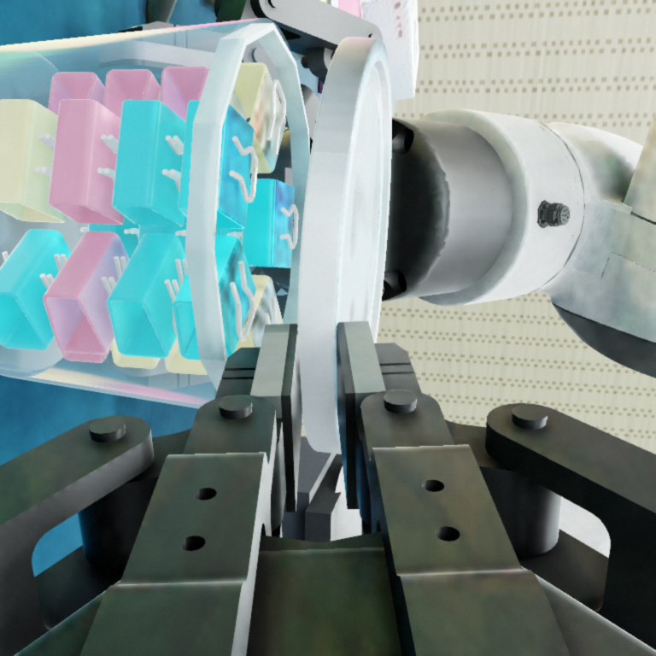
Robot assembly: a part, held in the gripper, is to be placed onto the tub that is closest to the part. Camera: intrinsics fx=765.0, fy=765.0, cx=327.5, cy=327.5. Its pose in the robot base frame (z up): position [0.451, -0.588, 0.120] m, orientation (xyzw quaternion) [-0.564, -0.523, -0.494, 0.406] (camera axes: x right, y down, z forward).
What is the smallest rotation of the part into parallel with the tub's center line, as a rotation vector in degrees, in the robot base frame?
[2, -2, 0]
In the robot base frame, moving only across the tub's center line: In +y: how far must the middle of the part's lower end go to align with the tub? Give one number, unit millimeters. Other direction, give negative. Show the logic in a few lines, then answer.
Move down in the image ≈ -5.8 mm, along [1.00, -0.02, 0.00]
Move away from the camera ≈ -6.5 mm, along [0.02, 1.00, 0.00]
y: -5.8 × -0.02 + -6.5 × 1.0 = -6.4 mm
Answer: -6.4
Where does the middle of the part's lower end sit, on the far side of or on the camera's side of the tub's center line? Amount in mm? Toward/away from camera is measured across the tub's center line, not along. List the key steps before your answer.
Leading end at [338, 250], tub at [275, 225]
Gap along the axis ≈ 15.7 mm
Pushed straight on, it lands at [280, 248]
Its miss has a component of 6.2 px away from the camera
Scale that way ≈ 0.96 px/mm
Offset = 6.2 / 0.96 = 6.5 mm
Answer: far side, 6.5 mm
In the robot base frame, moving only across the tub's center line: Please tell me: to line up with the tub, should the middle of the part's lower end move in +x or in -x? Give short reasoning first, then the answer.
Move down in the image ≈ -5.8 mm, along [1.00, -0.02, 0.00]
Move away from the camera ≈ -6.5 mm, along [0.02, 1.00, 0.00]
x: -5.8 × 1.0 + -6.5 × 0.02 = -5.9 mm
Answer: -x
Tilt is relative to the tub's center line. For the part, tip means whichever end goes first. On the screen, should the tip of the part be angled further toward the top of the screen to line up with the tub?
No
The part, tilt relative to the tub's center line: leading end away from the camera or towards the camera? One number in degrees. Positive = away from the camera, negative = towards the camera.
-2
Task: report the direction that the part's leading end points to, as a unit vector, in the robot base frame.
[-0.04, -0.03, -1.00]
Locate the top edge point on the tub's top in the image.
[281, 29]
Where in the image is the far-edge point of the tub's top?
[314, 229]
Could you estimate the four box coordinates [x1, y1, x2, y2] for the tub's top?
[212, 24, 314, 411]
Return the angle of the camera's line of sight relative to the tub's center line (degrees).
75°
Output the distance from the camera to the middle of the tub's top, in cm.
19.9 cm
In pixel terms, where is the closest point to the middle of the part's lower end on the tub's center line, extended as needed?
[335, 227]
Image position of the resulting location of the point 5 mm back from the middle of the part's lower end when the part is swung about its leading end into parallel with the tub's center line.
[357, 251]
